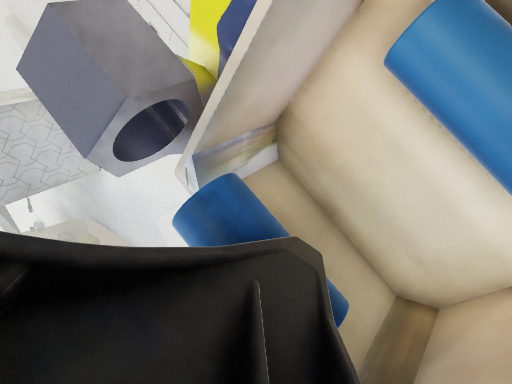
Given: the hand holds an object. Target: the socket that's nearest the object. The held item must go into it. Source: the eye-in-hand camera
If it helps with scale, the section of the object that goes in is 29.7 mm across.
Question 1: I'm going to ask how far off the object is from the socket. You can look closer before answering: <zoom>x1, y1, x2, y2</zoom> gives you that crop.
<zoom>50, 60, 300, 310</zoom>
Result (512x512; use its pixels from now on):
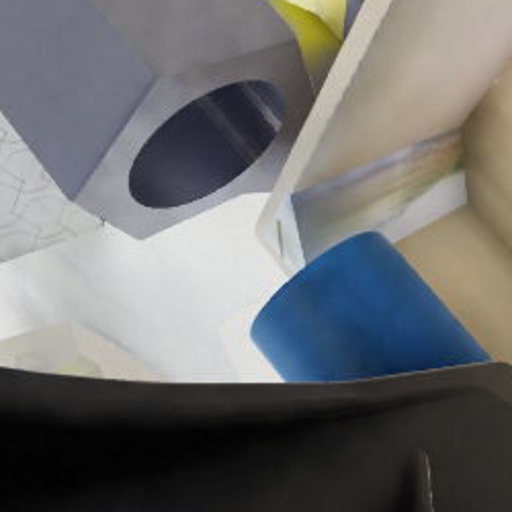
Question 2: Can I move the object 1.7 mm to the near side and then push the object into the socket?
No. That move goes the wrong way. Shift the object 1.7 mm to the far side. Then slide it straight in.
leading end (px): (316, 283)
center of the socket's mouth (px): (212, 147)
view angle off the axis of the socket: 62°
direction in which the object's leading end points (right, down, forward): [-0.65, -0.75, 0.16]
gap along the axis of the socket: 33.3 mm
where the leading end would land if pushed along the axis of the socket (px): (205, 147)
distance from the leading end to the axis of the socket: 1.9 mm
